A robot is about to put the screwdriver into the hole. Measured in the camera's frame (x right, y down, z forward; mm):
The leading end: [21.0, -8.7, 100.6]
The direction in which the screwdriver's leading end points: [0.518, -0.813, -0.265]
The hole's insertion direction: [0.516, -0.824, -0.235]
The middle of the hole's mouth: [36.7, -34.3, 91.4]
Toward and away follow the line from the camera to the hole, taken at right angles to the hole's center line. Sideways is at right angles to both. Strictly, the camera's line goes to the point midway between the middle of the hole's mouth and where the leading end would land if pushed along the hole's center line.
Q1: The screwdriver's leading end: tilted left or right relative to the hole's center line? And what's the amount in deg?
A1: Right, 1°
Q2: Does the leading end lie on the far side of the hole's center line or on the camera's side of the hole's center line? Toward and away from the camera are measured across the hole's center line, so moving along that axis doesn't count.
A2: Far side
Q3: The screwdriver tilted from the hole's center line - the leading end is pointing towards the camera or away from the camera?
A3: Towards
